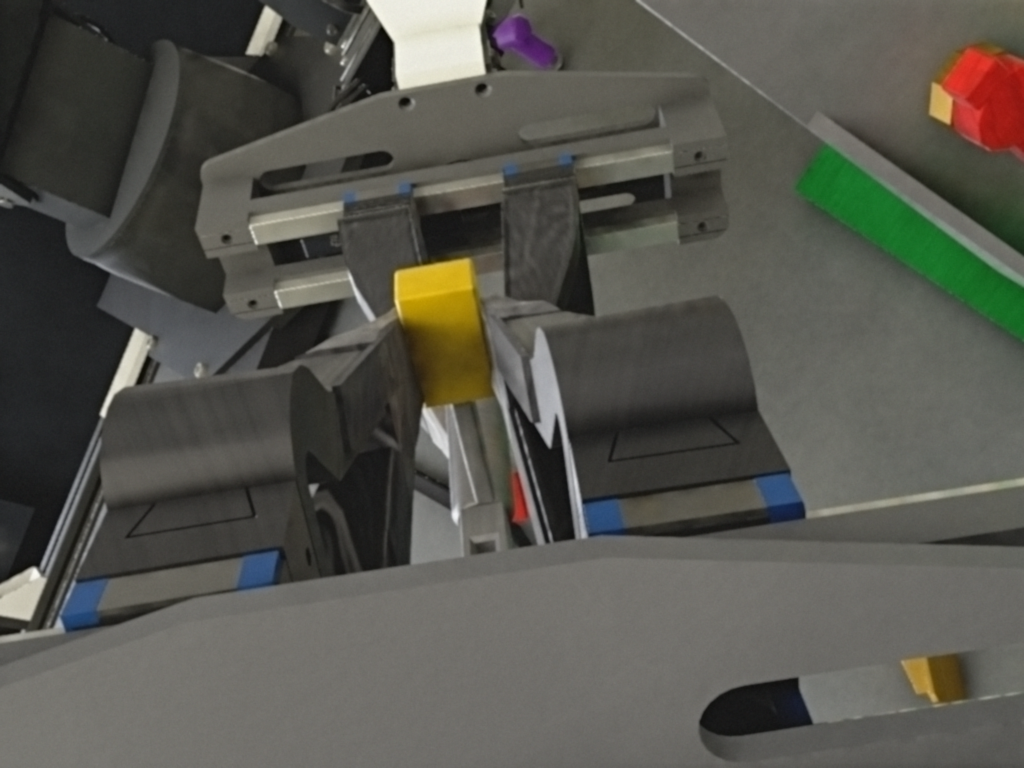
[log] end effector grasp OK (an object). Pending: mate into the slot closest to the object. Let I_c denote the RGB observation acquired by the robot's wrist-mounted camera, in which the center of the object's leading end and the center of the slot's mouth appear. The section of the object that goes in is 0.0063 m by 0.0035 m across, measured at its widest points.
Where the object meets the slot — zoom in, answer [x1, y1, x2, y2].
[390, 380, 680, 670]
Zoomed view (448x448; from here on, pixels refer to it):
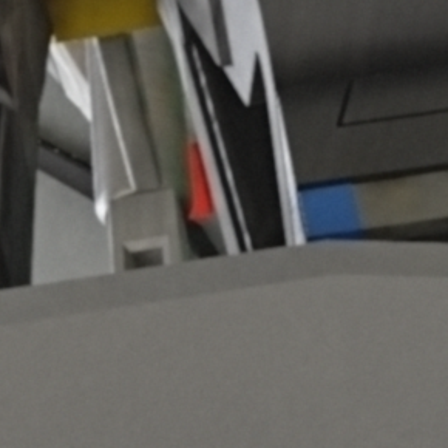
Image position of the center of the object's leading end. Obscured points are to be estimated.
(147, 179)
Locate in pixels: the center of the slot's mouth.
(148, 274)
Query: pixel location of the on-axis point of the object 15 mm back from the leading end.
(125, 85)
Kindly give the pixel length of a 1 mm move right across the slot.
8.2
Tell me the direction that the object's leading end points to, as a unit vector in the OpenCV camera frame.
[0.15, 0.75, 0.65]
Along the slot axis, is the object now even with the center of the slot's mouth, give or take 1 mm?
no
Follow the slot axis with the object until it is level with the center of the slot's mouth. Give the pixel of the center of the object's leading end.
(174, 282)
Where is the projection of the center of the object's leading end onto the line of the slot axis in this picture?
(120, 171)
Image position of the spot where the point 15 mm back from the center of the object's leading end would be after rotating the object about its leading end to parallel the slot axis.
(124, 90)
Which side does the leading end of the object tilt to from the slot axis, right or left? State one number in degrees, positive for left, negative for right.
0.8
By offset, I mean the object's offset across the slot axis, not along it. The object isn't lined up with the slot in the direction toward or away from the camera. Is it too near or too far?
Too near
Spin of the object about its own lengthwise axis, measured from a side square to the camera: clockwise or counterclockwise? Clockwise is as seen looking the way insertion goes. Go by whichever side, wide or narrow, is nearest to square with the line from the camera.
clockwise
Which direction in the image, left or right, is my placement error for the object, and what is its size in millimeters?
Right, 2.8 mm
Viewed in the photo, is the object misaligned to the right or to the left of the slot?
Right
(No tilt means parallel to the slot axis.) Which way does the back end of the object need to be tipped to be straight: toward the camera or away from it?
The back end needs to be tipped toward the camera.
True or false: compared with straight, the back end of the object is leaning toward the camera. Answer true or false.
false
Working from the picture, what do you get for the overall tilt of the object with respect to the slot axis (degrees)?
2.9
